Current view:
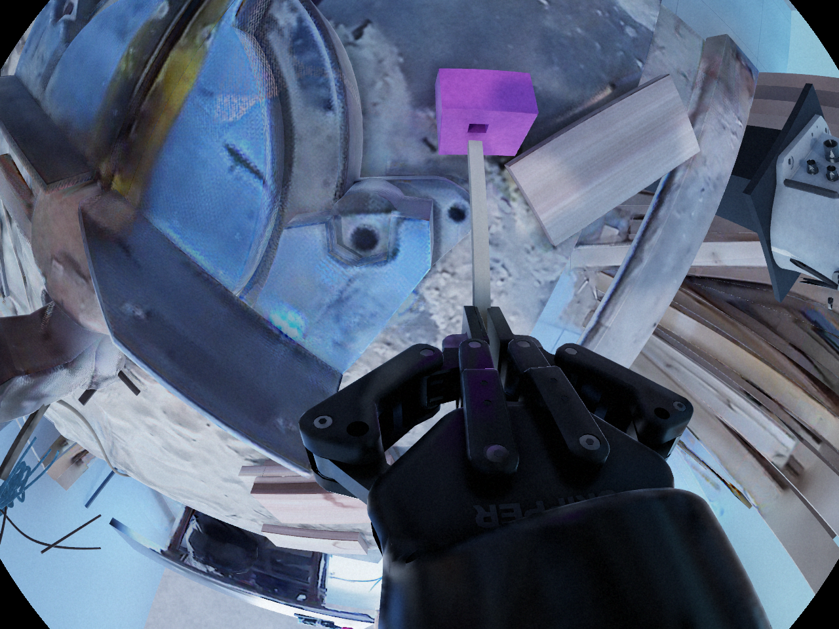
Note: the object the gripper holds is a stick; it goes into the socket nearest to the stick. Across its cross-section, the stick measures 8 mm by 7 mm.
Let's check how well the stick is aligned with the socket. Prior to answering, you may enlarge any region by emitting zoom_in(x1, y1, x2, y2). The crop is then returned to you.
zoom_in(420, 100, 520, 200)
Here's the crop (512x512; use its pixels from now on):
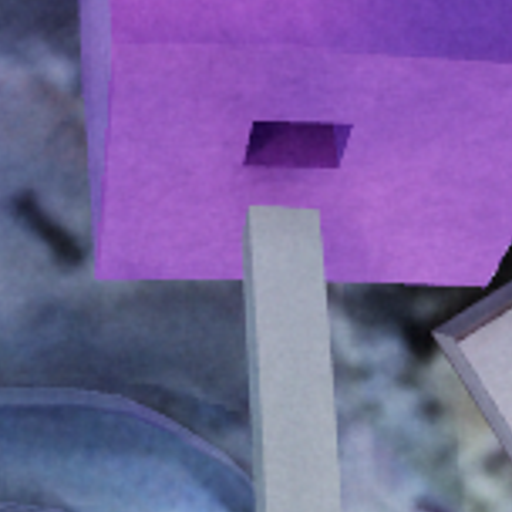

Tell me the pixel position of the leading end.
(279, 224)

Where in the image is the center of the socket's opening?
(296, 145)

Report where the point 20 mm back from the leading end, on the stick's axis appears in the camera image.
(289, 368)

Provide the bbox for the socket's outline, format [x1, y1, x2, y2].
[242, 120, 353, 168]

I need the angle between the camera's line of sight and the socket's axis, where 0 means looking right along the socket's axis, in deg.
59

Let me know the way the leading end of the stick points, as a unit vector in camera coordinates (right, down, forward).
[0.01, -0.99, 0.11]

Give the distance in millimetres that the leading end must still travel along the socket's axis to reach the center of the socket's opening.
7 mm

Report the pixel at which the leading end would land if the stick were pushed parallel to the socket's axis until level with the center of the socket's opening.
(274, 173)

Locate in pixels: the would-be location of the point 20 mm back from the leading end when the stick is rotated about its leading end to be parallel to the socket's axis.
(293, 377)

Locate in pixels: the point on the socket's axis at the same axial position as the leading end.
(302, 196)

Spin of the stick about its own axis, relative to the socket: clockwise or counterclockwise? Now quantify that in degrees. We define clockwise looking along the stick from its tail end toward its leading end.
1° clockwise

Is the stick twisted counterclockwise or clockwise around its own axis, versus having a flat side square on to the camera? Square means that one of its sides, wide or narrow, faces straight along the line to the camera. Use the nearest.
clockwise

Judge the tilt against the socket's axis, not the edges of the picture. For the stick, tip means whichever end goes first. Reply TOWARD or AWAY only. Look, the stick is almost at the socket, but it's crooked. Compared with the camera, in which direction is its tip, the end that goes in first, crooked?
AWAY

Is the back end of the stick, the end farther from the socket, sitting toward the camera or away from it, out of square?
Toward the camera

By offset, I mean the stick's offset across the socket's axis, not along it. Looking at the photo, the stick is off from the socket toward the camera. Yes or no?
No

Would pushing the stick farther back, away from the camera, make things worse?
Yes

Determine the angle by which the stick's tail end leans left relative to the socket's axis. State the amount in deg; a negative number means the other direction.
1
